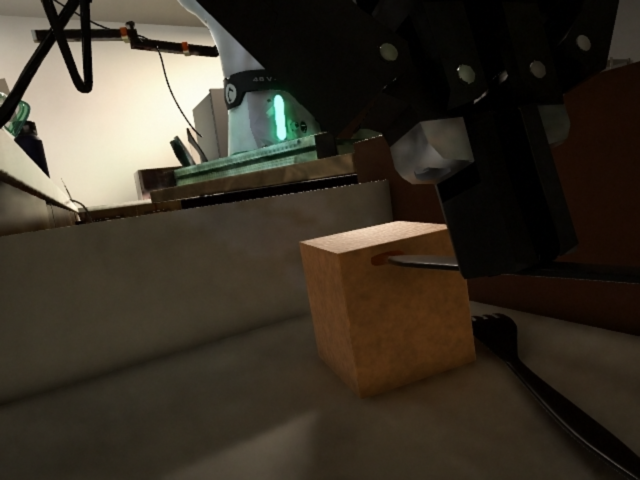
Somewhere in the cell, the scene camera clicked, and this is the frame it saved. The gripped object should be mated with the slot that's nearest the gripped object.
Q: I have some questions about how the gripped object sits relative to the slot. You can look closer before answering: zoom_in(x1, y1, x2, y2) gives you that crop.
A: zoom_in(340, 210, 470, 340)
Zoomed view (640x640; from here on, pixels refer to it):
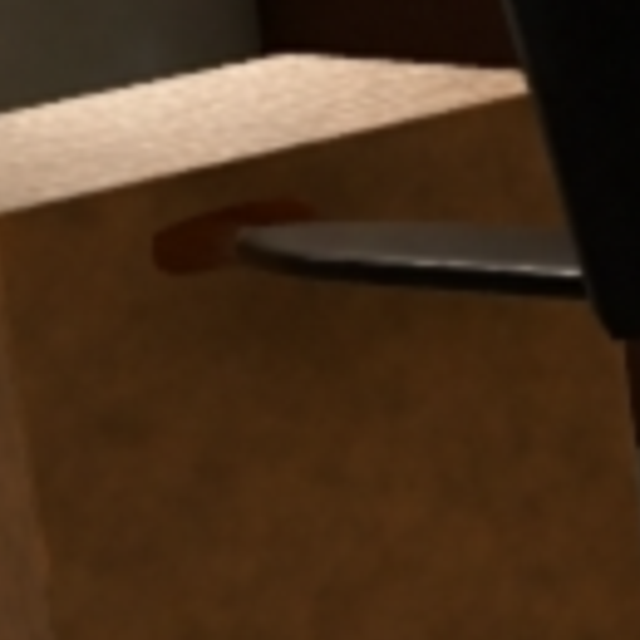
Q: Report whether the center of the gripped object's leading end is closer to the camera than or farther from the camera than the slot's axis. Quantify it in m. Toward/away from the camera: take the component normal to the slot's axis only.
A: 0.0004 m closer
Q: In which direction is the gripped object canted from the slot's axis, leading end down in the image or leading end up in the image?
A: down
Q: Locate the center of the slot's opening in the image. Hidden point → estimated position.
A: (236, 236)
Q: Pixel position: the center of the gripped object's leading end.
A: (261, 244)
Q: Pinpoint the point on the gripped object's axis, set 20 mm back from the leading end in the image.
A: (398, 252)
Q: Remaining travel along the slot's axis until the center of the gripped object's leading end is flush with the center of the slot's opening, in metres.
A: 0.0050 m
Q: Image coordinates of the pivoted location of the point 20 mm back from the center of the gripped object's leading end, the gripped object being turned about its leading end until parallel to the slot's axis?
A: (398, 279)
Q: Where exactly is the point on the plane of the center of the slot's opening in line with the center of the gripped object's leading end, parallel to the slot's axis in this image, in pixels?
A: (231, 236)
